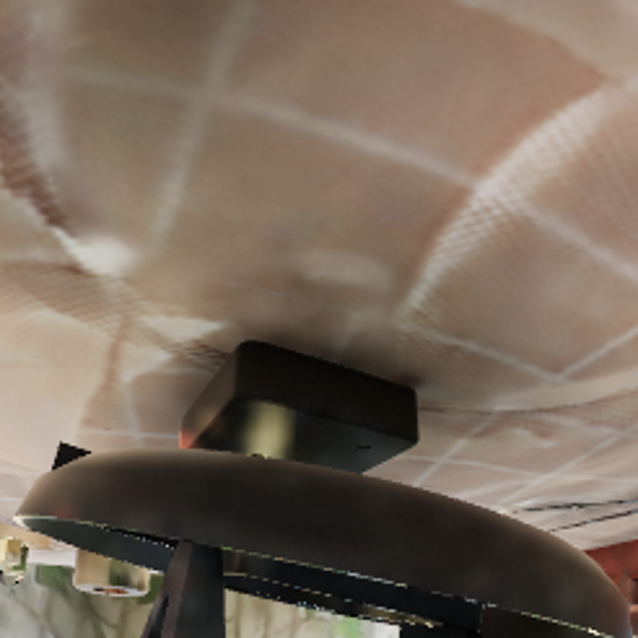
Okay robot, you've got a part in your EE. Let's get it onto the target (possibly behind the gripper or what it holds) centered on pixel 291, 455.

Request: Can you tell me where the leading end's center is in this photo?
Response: (322, 536)
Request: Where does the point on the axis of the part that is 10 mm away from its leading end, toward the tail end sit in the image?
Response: (312, 582)
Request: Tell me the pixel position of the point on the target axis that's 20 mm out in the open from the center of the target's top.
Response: (289, 535)
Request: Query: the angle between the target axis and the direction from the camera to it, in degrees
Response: 67.8
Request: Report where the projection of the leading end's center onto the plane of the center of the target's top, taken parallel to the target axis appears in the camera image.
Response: (323, 442)
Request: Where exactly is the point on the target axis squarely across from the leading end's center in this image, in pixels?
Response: (289, 544)
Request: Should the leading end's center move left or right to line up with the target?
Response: left
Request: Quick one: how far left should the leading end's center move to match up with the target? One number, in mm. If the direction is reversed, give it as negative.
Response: 7
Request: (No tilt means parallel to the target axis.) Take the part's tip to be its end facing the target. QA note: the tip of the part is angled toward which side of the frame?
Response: Right
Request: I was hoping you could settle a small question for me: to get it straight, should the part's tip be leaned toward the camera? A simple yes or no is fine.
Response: No
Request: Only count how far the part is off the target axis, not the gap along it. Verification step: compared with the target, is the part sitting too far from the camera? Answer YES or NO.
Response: NO
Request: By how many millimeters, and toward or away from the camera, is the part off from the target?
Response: 8 mm toward the camera.
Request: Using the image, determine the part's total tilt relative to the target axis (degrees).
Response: 12.1
